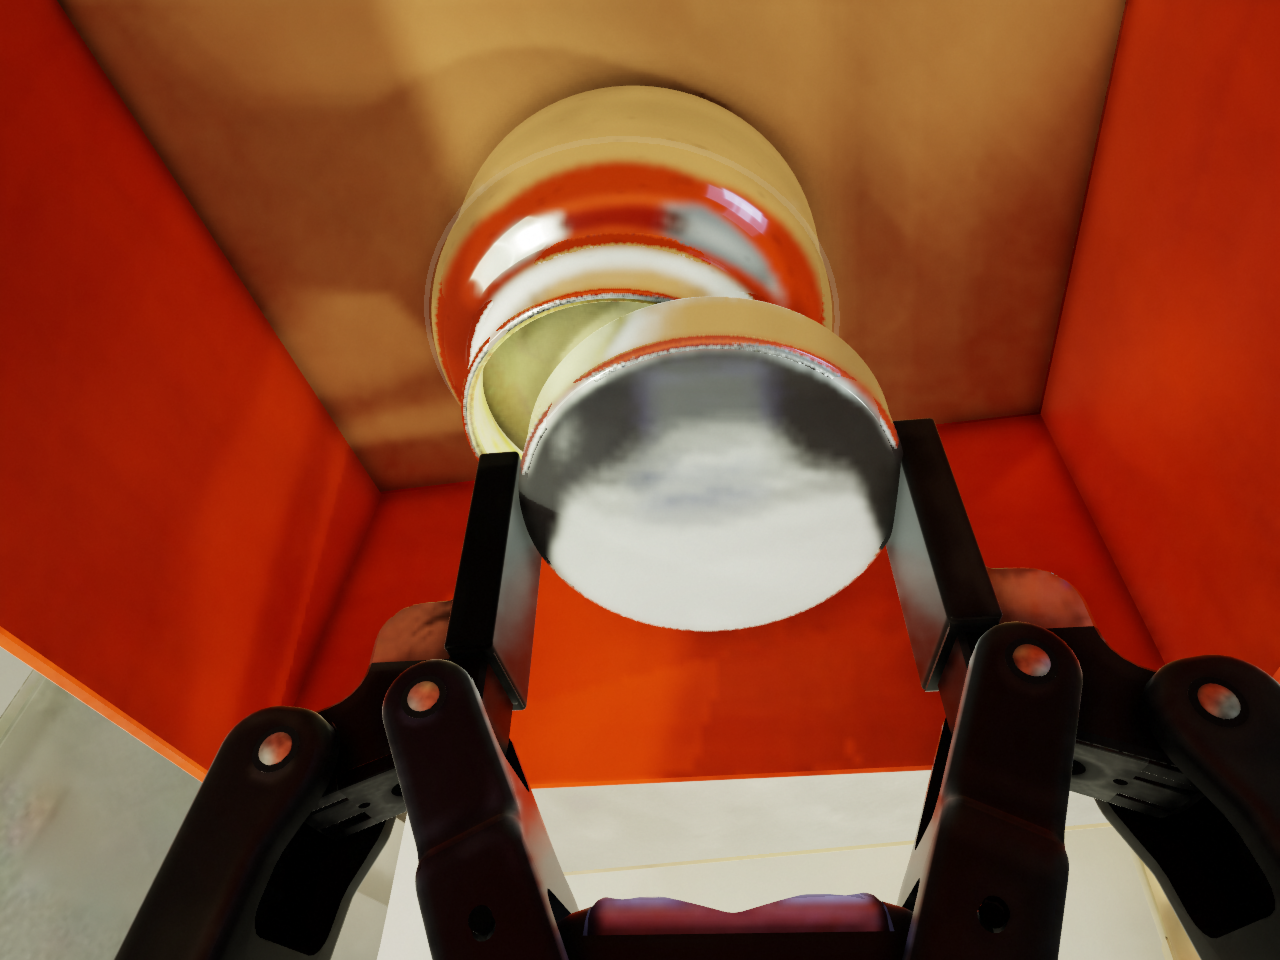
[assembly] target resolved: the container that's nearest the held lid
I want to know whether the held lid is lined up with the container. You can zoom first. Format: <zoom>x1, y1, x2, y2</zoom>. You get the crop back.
<zoom>260, 130, 1030, 900</zoom>
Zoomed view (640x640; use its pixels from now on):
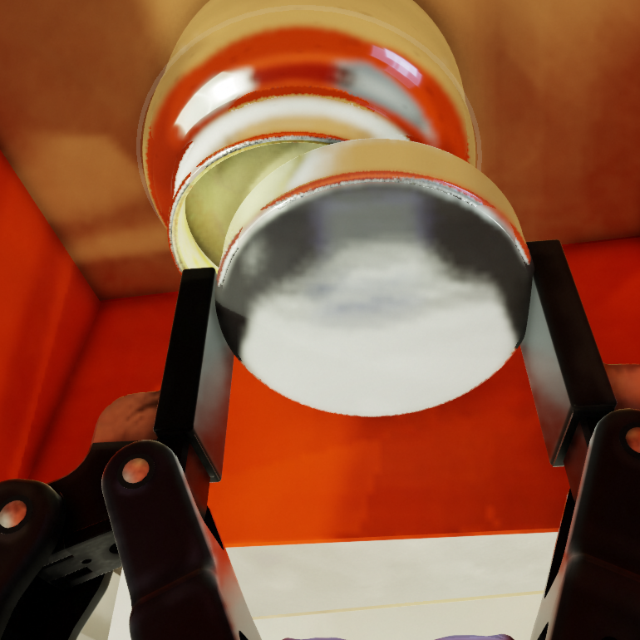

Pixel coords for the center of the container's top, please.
[301, 252]

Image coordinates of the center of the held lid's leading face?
[371, 274]

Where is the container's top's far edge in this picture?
[303, 340]

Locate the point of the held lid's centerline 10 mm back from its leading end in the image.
[372, 304]

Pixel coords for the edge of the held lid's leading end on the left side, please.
[223, 270]

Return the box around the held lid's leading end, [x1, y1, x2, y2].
[223, 136, 523, 377]

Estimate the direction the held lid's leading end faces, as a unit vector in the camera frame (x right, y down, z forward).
[0.04, -0.63, 0.78]

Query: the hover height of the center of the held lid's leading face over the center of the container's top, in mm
4.3 mm

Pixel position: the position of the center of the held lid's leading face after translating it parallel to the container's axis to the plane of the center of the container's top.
[370, 261]

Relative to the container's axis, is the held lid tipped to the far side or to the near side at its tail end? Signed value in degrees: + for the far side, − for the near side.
-6

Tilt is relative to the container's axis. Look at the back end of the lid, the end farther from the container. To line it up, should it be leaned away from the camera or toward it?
Away

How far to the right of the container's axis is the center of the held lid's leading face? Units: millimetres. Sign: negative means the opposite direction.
+15.1

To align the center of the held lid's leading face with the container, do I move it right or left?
left

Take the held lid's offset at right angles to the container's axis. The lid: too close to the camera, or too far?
Too far

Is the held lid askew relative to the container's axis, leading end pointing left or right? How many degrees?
0°
